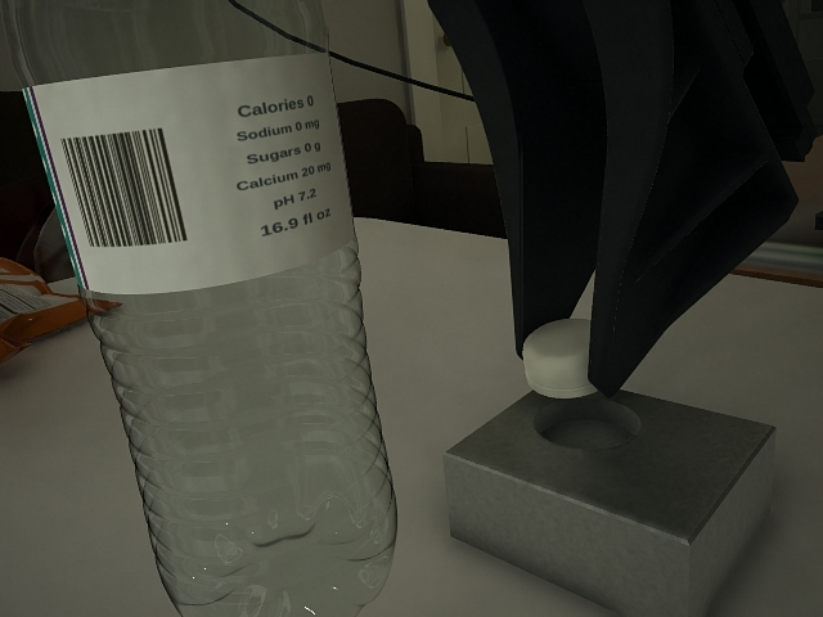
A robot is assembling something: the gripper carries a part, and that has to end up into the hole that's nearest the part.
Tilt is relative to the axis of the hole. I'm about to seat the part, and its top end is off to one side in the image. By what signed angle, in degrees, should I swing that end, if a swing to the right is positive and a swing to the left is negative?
7°

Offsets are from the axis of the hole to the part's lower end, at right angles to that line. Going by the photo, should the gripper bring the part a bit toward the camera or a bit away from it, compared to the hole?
A bit toward the camera, 20.0 mm.

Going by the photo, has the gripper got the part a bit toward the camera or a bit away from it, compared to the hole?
A bit away from the camera, 20.0 mm.

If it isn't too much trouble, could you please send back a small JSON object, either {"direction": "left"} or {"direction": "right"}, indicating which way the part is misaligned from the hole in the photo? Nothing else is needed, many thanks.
{"direction": "left"}

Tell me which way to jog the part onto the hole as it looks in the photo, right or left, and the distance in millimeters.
Right, 3.9 millimeters

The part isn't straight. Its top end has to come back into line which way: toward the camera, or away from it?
away

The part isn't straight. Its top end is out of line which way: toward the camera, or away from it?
toward
